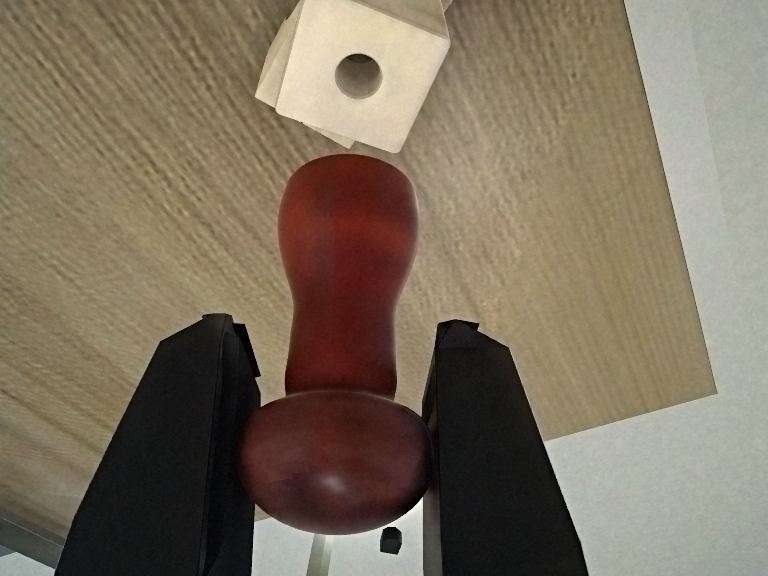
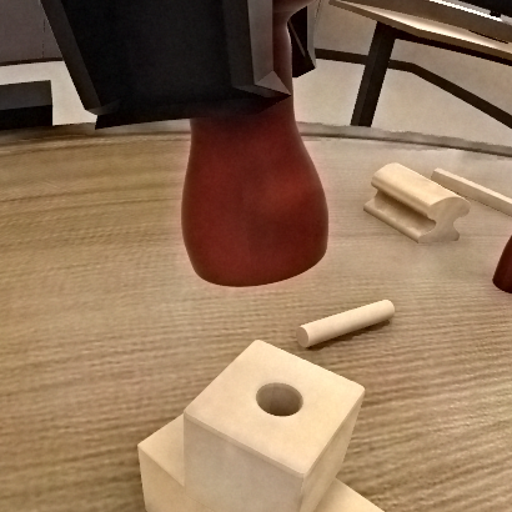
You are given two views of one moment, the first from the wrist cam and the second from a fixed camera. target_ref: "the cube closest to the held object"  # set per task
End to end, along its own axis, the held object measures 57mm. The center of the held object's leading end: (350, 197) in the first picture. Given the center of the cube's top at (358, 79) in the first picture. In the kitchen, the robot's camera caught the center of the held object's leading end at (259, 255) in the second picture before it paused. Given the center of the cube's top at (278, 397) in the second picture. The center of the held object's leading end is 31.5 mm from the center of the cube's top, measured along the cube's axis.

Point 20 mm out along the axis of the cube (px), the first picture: (356, 126)
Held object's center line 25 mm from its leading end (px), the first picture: (344, 319)
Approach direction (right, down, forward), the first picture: [-0.02, -0.69, 0.72]
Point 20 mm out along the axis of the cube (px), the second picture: (292, 319)
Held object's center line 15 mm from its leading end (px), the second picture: (248, 174)
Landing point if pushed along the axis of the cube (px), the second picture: (243, 386)
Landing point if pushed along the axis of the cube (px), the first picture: (354, 113)
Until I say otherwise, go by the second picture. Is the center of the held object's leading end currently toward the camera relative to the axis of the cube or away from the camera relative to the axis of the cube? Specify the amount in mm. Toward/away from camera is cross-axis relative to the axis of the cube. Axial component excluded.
2 mm away
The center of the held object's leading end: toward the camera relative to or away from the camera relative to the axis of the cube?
Away
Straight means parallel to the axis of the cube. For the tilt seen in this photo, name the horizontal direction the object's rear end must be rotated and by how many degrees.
Right, 15°
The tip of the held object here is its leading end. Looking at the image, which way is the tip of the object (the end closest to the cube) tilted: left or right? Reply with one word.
right
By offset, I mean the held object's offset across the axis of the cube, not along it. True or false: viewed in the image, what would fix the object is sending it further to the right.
True
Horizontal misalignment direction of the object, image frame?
left
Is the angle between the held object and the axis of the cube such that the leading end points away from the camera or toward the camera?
Toward
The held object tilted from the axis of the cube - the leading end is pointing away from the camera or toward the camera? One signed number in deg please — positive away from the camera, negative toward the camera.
-3
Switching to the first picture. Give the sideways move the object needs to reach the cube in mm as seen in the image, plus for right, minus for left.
+1 mm
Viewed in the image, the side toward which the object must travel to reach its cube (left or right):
Right
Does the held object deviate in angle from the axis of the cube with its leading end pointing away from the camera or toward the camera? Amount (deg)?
16 degrees toward
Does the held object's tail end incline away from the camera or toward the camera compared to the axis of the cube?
Away
